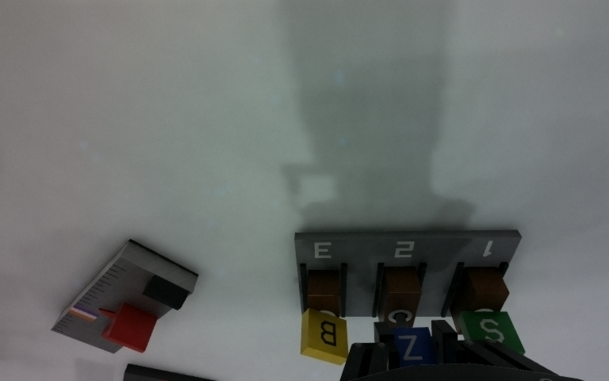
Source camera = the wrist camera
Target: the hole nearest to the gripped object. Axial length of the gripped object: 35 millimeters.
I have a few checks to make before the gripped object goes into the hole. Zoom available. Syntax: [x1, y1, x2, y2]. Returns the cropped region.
[340, 270, 440, 370]
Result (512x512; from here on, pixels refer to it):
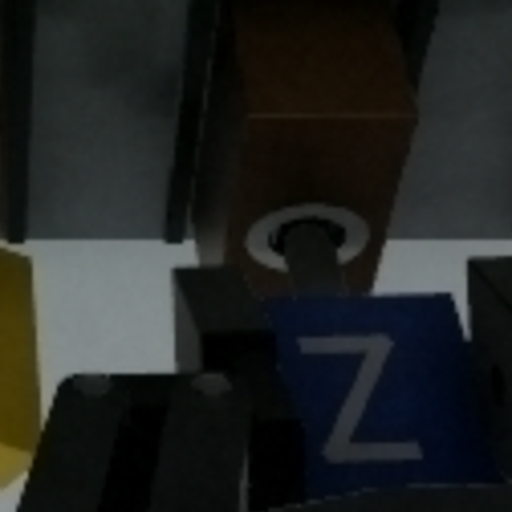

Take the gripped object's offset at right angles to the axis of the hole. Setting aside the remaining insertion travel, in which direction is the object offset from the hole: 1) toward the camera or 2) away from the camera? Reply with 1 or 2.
1

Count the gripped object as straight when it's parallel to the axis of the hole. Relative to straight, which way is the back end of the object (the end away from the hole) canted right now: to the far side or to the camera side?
Camera side

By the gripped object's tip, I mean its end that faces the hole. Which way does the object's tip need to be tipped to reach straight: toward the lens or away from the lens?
Toward the lens, by 4°.

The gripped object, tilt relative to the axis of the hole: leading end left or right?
Left

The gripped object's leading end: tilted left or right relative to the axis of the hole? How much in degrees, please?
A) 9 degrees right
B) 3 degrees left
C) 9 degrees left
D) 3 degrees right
B

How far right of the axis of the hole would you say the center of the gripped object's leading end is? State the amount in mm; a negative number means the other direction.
0
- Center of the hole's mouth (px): (307, 238)
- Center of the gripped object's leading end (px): (305, 234)
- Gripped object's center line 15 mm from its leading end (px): (335, 352)
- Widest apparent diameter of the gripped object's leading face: 46 px
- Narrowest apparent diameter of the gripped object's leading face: 28 px
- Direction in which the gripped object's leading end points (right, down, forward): [0.00, -0.56, 0.83]
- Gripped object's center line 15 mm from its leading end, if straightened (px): (329, 358)
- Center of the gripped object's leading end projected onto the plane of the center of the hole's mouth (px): (304, 229)
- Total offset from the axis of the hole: 2 mm
